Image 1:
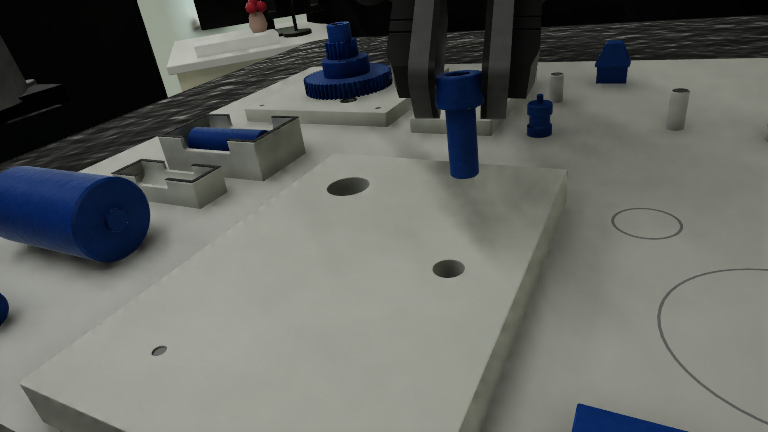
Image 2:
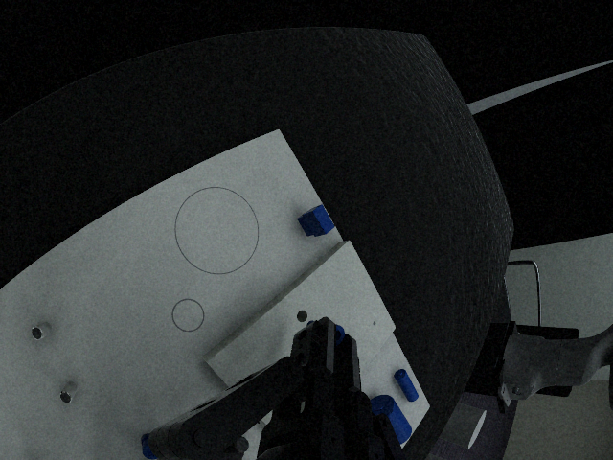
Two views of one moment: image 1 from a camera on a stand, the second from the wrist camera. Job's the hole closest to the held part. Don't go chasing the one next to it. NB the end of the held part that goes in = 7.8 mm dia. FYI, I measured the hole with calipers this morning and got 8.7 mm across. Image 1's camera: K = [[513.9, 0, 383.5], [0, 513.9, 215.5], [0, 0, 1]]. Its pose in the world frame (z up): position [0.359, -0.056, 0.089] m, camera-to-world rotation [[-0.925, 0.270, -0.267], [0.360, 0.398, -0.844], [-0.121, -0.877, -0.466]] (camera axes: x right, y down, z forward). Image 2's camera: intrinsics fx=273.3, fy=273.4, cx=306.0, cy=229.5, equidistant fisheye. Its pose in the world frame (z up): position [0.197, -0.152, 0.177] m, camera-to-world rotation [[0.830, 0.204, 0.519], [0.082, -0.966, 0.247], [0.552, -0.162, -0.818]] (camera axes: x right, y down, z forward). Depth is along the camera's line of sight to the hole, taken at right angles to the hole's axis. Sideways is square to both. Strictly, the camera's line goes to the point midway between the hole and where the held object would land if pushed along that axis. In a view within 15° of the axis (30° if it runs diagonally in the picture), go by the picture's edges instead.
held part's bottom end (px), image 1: [464, 174]
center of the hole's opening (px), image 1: [448, 268]
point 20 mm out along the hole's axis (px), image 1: [443, 205]
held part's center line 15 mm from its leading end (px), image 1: [460, 120]
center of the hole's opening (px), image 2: [302, 316]
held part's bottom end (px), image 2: [311, 326]
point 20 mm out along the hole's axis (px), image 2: [318, 319]
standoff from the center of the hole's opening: 24.8 mm
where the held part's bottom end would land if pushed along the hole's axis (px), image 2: [291, 321]
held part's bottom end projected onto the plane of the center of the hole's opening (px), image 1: [468, 252]
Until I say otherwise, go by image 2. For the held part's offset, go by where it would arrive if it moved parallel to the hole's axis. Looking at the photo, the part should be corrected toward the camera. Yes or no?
No
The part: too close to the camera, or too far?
Too close
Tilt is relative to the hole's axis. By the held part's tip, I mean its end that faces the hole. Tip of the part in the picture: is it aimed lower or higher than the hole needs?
higher
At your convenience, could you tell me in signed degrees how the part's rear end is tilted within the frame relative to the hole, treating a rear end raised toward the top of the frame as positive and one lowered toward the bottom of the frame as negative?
-5°
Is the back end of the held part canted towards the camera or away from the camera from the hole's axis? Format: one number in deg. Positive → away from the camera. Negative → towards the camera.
-1
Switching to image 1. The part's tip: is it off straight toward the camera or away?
Toward, by 5°.
